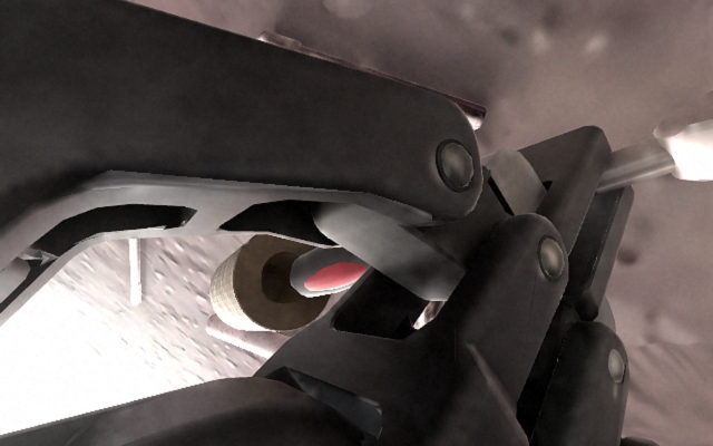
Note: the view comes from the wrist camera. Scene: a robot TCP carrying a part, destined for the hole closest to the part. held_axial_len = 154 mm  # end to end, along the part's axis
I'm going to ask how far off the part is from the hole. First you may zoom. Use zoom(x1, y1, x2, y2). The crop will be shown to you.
zoom(220, 220, 370, 370)
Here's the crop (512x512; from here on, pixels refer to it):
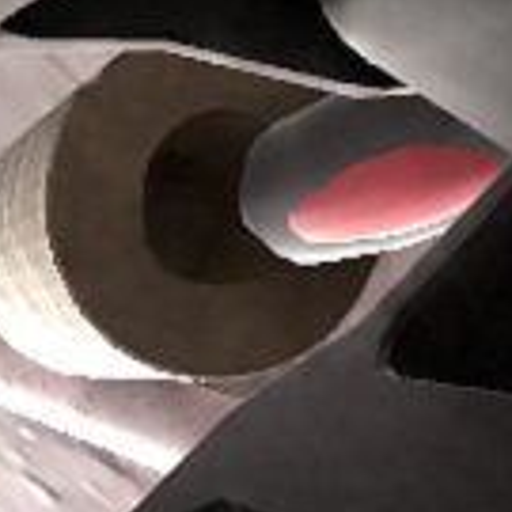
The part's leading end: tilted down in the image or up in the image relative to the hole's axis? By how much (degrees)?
1.0° down
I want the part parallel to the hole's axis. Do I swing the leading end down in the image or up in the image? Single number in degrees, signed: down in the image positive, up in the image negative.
-1.0
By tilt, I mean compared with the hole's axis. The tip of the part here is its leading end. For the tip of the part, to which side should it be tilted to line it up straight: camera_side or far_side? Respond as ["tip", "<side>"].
["tip", "far_side"]
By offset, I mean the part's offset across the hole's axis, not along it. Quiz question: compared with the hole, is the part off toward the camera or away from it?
Away from it
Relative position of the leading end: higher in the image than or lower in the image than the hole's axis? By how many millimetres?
2.3 mm lower
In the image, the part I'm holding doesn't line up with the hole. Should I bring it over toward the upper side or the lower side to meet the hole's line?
upper
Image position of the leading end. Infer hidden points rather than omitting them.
x=271, y=201
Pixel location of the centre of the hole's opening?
x=229, y=195
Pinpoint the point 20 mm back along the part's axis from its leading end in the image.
x=371, y=167
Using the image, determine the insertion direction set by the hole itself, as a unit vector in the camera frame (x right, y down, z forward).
[-0.51, 0.25, 0.83]
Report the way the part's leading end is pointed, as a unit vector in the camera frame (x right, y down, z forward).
[-0.67, 0.30, 0.68]
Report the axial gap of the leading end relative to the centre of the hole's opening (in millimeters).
4.6
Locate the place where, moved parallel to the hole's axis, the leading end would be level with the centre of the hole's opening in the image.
x=258, y=205
